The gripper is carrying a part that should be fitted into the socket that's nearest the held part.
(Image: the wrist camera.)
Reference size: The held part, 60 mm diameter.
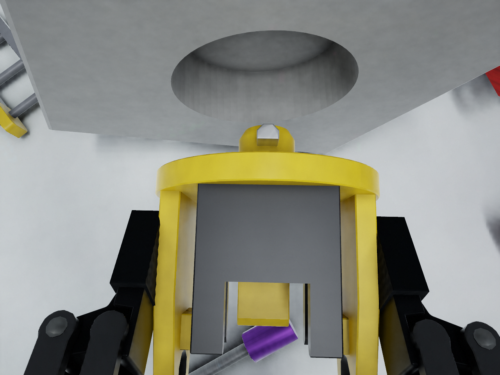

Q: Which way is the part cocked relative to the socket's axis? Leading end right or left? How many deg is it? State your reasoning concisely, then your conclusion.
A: Leading end at [266, 131]
50 mm back along its center line: [264, 312]
If it were straight, that would be at [276, 313]
The difference has a component of 12.2 px left
At about 3.8 px/mm, that's 12.2 / 3.8 = 3.2 mm
Its tail end leans asin(3.2 / 50) = 4° that way, so its leading end points right
Answer: Right, 4°
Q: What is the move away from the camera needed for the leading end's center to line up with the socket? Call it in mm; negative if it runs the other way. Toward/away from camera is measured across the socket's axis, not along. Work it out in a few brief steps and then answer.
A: Leading end at [266, 131], socket at [264, 87]
Gap along the axis ≈ 21.0 mm
Pushed straight in, it lands at [263, 65]
Its miss has a component of 22.2 px towards the camera
Scale that way ≈ 1.56 px/mm
Offset = 22.2 / 1.56 = 14.2 mm
Answer: 14.2
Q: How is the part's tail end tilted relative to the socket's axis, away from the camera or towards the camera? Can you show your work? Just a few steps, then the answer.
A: Leading end at [266, 131]
50 mm back along its center line: [264, 312]
If it were straight, that would be at [276, 313]
The difference has a component of 0.8 px away from the camera
At about 0.55 px/mm, that's 0.8 / 0.55 = 1.5 mm
Its tail end leans asin(1.5 / 50) = 2° that way, so its leading end points towards the camera
Answer: Away
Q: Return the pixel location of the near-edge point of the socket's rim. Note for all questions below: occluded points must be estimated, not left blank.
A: [260, 30]
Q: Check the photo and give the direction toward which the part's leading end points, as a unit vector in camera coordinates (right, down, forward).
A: [0.02, -0.99, 0.17]
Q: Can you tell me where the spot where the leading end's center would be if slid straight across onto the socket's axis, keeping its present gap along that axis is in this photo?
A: [267, 147]
